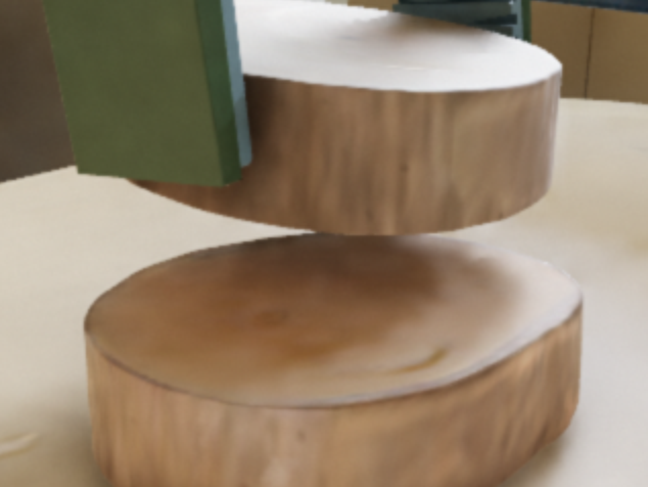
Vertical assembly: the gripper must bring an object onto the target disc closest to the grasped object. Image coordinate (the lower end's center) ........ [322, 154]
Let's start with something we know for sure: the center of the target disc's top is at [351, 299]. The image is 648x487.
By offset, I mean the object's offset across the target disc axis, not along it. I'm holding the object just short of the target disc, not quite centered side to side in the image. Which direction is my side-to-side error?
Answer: Leftward.
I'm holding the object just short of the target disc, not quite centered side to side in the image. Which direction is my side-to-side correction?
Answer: Rightward.
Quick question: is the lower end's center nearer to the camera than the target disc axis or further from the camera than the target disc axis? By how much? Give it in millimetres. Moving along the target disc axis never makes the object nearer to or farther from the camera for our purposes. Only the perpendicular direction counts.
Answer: 24.3 mm further
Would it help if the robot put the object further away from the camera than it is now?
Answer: No
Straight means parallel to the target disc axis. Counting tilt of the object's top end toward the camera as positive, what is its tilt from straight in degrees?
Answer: 2°
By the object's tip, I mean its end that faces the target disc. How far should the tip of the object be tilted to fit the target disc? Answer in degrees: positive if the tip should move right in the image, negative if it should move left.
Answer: +4°
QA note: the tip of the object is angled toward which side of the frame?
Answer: Left
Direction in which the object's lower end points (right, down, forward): [-0.12, 0.94, 0.32]
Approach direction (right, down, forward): [-0.05, 0.96, 0.29]
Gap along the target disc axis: 14.7 mm
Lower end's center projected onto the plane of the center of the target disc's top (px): [320, 243]
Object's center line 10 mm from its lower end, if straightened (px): [323, 90]
